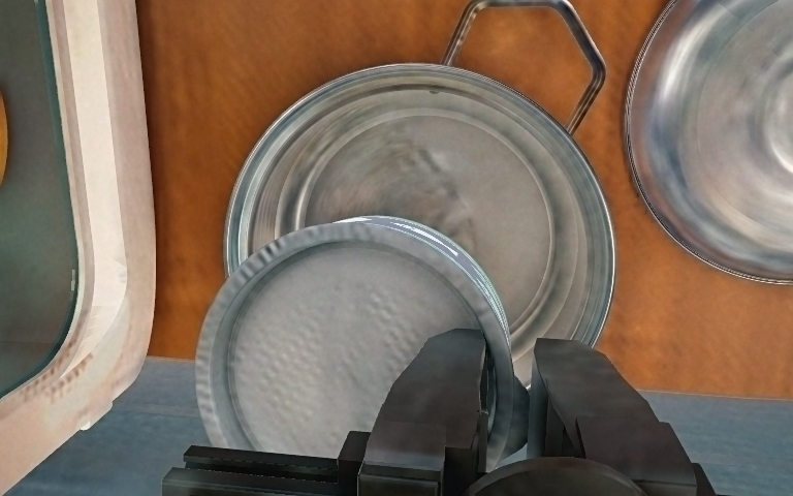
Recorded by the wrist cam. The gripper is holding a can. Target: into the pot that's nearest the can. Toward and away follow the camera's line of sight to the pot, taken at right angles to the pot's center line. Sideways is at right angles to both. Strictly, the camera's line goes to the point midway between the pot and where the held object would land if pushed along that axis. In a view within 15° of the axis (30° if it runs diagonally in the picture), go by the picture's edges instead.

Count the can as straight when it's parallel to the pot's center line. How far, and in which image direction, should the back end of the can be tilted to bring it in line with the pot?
3.9° to the right

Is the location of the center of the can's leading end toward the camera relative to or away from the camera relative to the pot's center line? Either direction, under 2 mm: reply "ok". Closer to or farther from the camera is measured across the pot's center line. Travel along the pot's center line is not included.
Away

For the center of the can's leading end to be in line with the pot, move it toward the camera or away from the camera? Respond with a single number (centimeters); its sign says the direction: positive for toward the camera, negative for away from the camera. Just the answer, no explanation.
1.8

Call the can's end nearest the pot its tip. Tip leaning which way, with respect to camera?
Away from the camera.

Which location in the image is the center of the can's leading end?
(378, 347)

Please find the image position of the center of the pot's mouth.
(411, 268)

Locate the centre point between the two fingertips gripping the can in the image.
(507, 388)

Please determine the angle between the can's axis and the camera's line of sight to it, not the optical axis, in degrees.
18.7°

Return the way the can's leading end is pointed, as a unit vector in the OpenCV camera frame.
[0.16, -0.12, 0.98]

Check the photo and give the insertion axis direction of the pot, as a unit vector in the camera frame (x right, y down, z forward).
[0.14, -0.24, 0.96]

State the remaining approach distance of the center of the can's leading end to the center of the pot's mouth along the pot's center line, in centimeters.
1.2 cm

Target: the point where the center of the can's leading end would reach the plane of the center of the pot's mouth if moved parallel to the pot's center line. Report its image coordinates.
(386, 329)

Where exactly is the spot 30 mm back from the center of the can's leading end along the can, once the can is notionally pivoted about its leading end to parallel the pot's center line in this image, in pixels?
(353, 403)
